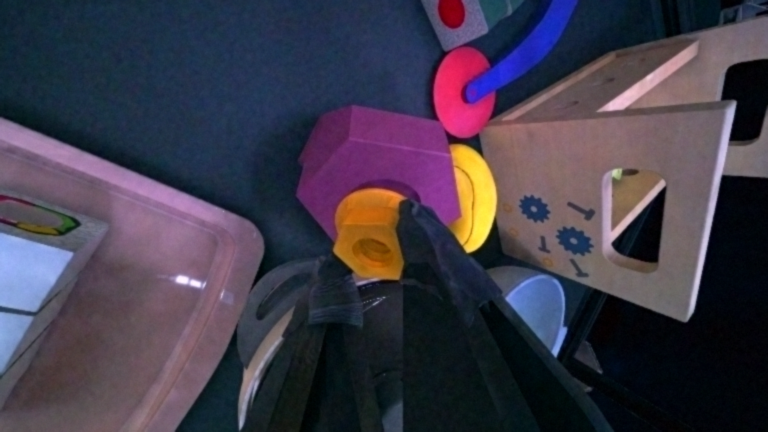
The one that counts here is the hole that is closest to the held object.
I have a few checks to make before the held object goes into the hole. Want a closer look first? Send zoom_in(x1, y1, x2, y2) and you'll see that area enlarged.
zoom_in(160, 0, 430, 270)
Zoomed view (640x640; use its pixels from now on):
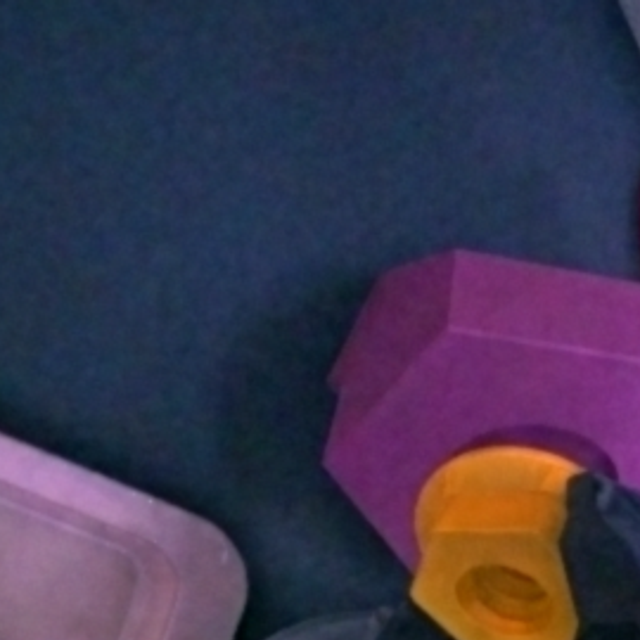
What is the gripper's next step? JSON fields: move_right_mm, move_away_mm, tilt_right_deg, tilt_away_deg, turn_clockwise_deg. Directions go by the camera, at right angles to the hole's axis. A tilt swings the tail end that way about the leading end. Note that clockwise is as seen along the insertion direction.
{"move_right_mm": 0.7, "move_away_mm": 19.6, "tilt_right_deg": 15, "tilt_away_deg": 11, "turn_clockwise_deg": 0}
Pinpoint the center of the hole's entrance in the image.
(529, 492)
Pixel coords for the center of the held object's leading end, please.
(526, 540)
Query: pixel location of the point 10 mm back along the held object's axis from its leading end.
(508, 587)
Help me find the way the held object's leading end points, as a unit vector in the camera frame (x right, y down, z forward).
[0.24, -0.62, 0.75]
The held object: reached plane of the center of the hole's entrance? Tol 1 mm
No
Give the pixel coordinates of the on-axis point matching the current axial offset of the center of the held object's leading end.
(531, 609)
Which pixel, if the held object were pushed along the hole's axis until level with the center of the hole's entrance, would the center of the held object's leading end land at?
(524, 419)
